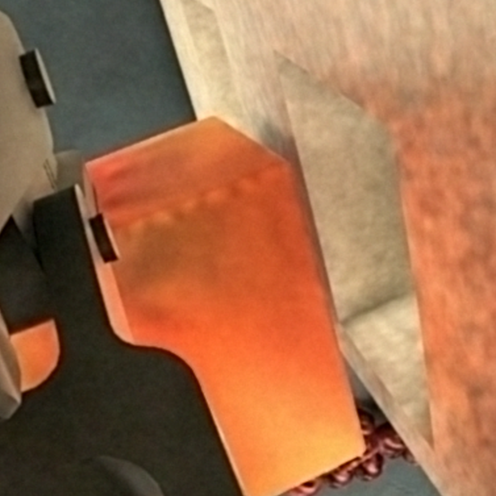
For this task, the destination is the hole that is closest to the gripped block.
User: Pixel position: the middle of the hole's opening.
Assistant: (357, 254)
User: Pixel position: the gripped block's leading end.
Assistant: (293, 281)
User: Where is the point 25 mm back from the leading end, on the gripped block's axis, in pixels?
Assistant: (164, 338)
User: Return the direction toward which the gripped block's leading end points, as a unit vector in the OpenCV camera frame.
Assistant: [0.90, -0.38, 0.24]
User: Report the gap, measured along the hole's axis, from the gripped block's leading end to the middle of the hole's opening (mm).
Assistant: 8.8 mm
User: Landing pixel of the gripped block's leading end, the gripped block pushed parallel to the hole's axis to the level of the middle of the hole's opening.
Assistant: (337, 262)
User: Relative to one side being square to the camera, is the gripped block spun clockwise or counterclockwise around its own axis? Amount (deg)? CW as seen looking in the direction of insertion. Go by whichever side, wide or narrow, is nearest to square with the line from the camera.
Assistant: clockwise, 31°
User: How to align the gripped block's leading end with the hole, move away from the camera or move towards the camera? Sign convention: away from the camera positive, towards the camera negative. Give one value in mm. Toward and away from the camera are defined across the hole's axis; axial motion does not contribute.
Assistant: -15.0
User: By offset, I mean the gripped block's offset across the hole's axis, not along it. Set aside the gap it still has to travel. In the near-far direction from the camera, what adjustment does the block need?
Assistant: Move it nearer the camera.
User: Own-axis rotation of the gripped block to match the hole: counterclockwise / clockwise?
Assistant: clockwise
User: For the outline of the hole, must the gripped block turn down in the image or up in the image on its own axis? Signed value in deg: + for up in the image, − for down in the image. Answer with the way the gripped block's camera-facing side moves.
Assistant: -7
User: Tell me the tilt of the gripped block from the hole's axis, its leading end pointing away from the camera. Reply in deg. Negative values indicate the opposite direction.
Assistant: 5
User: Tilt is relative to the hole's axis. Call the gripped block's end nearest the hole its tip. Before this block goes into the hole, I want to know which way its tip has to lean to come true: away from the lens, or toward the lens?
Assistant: Toward the lens
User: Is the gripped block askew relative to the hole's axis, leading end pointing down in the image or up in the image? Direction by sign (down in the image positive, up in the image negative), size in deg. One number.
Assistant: -2
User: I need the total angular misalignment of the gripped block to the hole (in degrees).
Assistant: 5°
